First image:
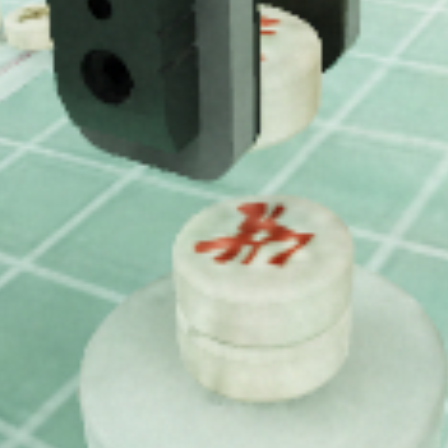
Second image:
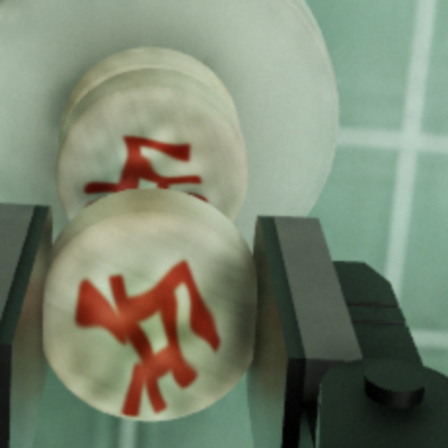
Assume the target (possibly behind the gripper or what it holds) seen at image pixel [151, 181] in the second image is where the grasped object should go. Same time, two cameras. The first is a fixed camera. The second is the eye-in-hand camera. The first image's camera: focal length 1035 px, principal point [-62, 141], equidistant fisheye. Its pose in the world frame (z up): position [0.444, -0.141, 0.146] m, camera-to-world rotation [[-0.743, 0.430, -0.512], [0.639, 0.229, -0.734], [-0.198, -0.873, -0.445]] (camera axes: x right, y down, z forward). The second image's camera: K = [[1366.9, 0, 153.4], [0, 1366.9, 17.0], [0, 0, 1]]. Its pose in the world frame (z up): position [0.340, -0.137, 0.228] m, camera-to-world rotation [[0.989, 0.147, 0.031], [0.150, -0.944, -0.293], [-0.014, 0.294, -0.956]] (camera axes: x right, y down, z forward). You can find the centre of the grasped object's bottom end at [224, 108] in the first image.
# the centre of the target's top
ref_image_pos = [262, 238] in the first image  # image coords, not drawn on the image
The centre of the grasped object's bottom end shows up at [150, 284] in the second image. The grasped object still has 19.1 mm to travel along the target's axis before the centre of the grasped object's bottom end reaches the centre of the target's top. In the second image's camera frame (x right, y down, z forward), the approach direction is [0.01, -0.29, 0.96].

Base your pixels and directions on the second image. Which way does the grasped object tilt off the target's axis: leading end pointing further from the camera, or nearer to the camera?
Further

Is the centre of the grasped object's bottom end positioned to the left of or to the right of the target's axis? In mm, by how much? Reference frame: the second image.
0.4 mm right

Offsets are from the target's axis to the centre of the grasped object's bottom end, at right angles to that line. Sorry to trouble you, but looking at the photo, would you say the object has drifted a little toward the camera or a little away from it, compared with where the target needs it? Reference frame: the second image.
away

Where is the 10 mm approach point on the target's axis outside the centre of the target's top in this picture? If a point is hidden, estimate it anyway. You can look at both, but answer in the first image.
[259, 175]

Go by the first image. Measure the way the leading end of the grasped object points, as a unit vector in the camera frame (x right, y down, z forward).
[0.16, 0.86, 0.48]

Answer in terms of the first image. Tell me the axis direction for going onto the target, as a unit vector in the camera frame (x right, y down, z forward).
[0.20, 0.87, 0.45]

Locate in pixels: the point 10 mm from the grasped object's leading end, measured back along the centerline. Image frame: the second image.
[149, 324]

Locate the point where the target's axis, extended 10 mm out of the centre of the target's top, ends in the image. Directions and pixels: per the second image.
[149, 215]

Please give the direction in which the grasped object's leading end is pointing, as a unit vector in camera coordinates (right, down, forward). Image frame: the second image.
[0.01, -0.24, 0.97]

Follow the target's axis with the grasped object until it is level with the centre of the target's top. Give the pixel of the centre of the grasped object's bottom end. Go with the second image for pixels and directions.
[153, 213]

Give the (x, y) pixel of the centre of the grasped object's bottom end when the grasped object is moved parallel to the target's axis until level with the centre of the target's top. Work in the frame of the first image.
[232, 232]

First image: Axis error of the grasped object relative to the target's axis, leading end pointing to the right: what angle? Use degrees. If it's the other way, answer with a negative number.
-3

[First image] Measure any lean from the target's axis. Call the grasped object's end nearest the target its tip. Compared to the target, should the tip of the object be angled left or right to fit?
Right.
